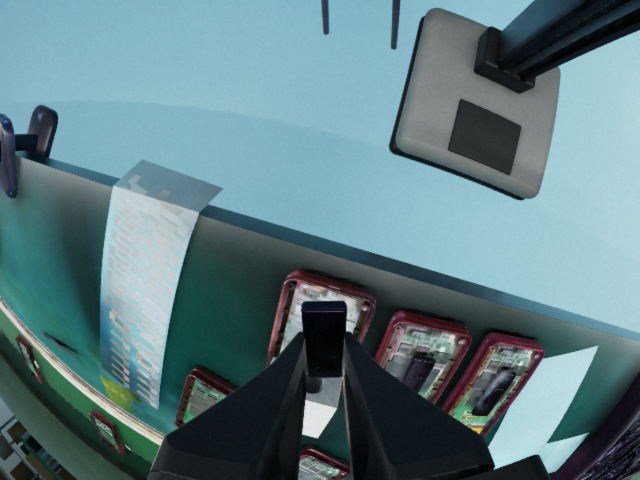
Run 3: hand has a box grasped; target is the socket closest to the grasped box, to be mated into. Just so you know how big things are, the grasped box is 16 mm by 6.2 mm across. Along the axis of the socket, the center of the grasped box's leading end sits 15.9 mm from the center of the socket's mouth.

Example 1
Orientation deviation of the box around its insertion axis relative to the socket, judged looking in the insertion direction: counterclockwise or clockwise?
counterclockwise
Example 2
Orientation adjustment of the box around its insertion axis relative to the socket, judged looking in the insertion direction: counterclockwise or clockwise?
clockwise
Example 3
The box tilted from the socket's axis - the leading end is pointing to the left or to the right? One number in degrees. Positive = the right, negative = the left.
12
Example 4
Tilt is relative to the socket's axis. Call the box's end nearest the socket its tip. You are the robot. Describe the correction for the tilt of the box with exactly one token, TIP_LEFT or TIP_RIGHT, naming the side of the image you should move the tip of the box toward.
TIP_LEFT
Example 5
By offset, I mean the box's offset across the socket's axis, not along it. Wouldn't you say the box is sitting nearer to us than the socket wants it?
Yes
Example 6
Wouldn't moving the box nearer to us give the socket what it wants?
No
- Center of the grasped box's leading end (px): (324, 374)
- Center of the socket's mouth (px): (302, 381)
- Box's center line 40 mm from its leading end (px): (324, 316)
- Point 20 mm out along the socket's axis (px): (309, 360)
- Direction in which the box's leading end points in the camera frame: [0.02, 0.85, 0.52]
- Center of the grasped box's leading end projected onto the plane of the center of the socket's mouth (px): (318, 389)
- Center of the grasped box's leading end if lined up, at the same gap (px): (308, 365)
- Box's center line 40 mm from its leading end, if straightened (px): (348, 317)
